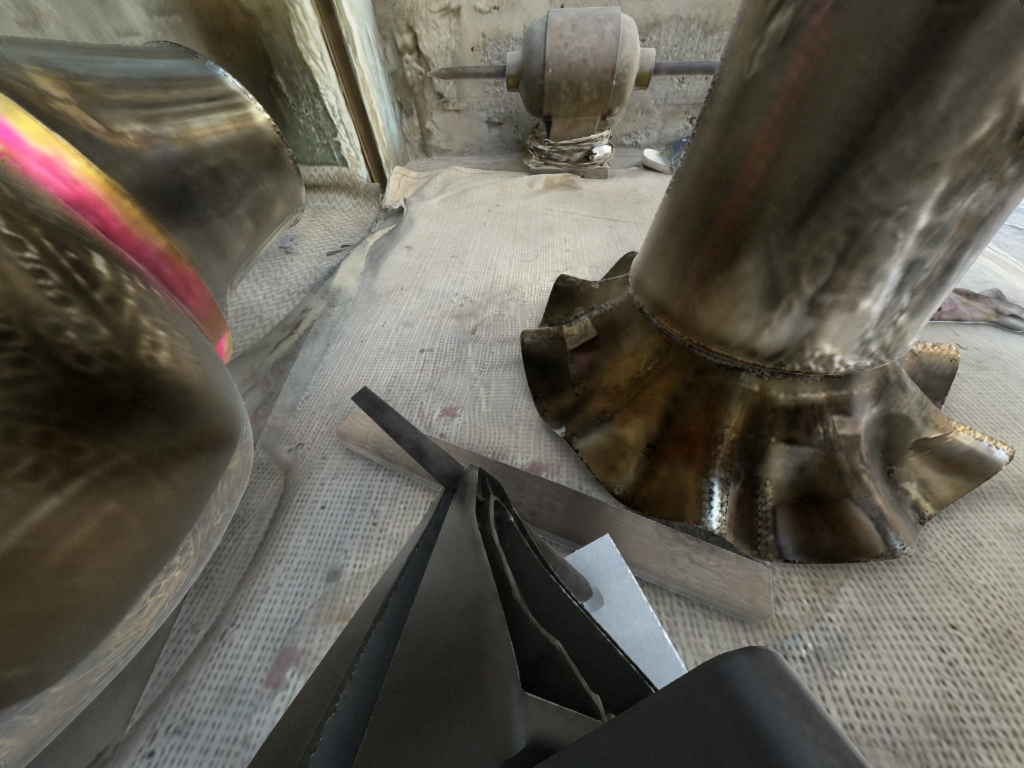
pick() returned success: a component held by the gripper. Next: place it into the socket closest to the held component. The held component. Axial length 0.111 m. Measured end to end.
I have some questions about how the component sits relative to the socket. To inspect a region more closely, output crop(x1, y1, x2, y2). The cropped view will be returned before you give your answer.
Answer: crop(530, 550, 630, 650)
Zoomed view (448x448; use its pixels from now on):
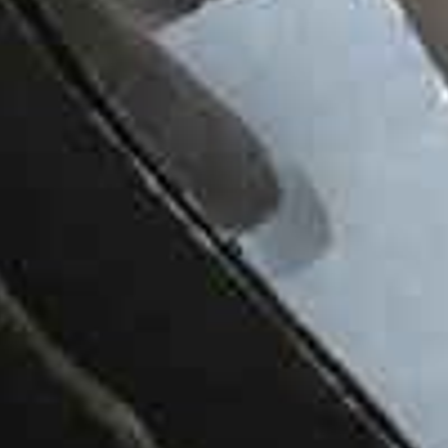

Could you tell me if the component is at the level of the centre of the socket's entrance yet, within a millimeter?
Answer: no

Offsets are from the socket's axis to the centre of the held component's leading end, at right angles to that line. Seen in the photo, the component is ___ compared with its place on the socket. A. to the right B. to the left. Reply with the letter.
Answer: A

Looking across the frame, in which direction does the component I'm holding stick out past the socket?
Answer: To the right.

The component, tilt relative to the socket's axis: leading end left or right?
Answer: right

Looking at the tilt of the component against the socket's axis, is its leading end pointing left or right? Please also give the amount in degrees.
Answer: right, 12°

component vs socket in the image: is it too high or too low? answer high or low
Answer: low

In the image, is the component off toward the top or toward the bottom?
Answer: Bottom

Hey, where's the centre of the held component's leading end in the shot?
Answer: (249, 191)

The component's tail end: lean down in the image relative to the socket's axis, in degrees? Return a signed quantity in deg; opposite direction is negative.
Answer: -8

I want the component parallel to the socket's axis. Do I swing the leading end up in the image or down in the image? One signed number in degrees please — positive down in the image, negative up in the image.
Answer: -8

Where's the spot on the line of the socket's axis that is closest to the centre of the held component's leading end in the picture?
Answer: (236, 169)

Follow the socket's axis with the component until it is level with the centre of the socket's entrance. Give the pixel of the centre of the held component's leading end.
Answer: (293, 243)

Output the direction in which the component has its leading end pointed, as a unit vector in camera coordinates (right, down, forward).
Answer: [0.62, 0.70, 0.35]

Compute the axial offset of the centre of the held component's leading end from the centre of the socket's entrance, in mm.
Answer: 12.5 mm

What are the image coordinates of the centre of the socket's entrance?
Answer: (280, 221)
